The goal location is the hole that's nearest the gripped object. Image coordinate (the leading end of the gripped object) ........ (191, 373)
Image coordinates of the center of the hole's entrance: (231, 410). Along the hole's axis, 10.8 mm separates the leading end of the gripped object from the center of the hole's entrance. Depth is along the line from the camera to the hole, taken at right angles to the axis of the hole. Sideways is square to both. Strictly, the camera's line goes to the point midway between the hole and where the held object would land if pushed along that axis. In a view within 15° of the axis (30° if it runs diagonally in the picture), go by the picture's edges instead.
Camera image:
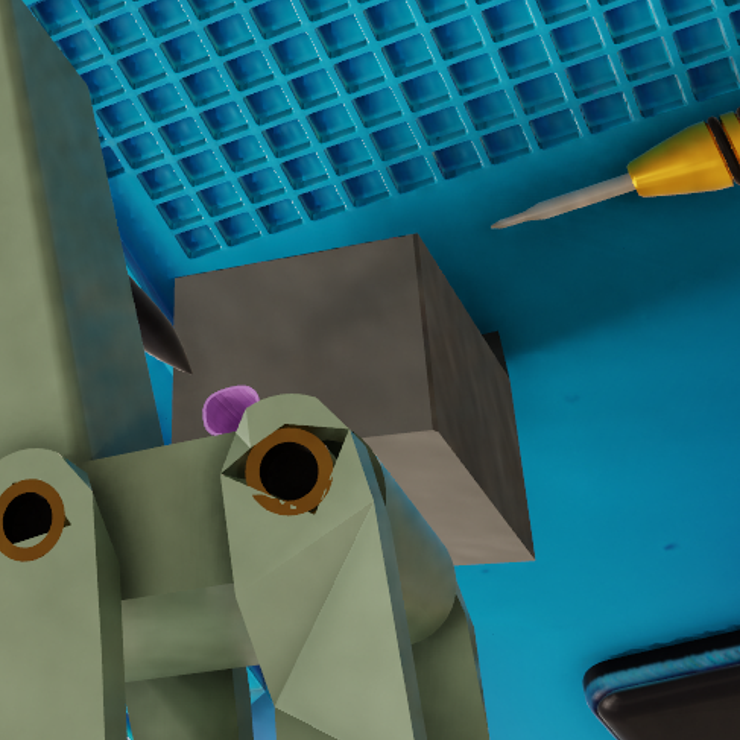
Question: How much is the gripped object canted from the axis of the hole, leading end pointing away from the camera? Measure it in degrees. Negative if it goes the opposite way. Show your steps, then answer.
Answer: Leading end at (191, 373)
10 mm back along its center line: (168, 349)
If it were straight, that would be at (163, 345)
The difference has a component of 6.2 px closer to the camera
At about 5.54 px/mm, that's 6.2 / 5.54 = 1.1 mm
Its rear end leans asin(1.1 / 10) = 6° that way, so its leading end points farther from the camera
Final answer: +6

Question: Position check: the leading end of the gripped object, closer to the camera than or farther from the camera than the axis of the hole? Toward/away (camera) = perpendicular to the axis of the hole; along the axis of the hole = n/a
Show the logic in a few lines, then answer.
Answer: Leading end at (191, 373), hole at (231, 410)
Gap along the axis ≈ 10.8 mm
Pushed straight in, it lands at (218, 401)
Its miss has a component of 15.3 px farther from the camera
Scale that way ≈ 5.52 px/mm
Offset = 15.3 / 5.52 = 2.8 mm
Final answer: farther

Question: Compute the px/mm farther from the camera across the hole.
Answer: 5.6

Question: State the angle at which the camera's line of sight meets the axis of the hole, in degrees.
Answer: 33°

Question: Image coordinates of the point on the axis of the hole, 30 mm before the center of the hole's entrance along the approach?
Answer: (149, 327)
